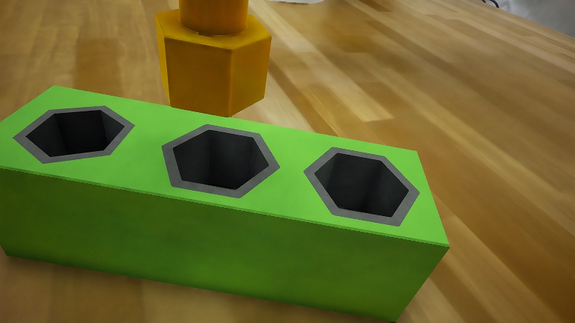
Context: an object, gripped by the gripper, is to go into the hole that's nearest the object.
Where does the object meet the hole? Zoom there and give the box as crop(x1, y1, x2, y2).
crop(70, 0, 330, 260)
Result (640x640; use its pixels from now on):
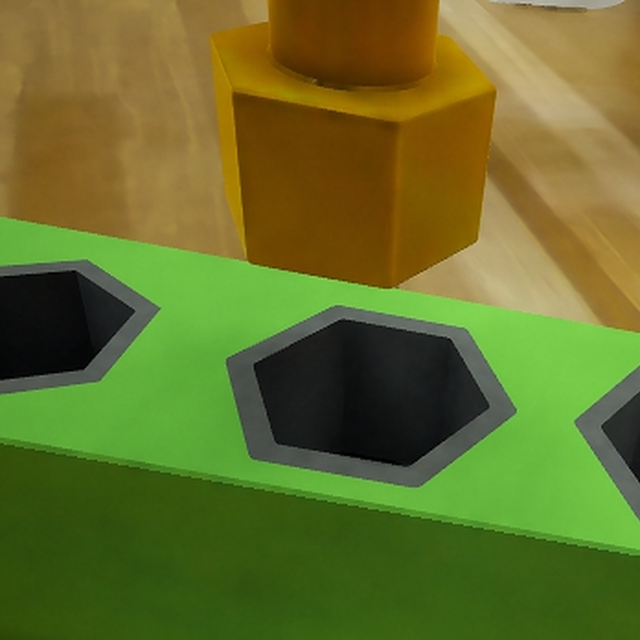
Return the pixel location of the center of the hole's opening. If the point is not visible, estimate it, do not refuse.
(371, 385)
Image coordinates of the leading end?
(352, 219)
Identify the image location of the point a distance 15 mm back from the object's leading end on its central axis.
(353, 89)
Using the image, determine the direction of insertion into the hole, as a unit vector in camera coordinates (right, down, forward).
[-0.15, 0.77, 0.62]
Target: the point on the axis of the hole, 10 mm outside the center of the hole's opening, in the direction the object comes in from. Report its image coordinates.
(374, 321)
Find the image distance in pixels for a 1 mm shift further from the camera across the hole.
4.9
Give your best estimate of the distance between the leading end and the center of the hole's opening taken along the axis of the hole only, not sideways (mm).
22.4 mm
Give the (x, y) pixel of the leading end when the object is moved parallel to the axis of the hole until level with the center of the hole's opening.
(349, 375)
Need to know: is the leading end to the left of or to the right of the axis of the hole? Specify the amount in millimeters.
Left, 2.8 mm
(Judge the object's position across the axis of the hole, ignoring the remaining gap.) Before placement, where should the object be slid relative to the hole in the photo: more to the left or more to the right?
It should be slid more to the right.
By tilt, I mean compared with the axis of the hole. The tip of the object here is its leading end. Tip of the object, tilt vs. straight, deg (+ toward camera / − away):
-2°
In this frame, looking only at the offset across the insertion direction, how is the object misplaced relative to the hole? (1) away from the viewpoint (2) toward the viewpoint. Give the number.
1
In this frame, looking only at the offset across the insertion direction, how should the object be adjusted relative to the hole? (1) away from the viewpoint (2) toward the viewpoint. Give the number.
2
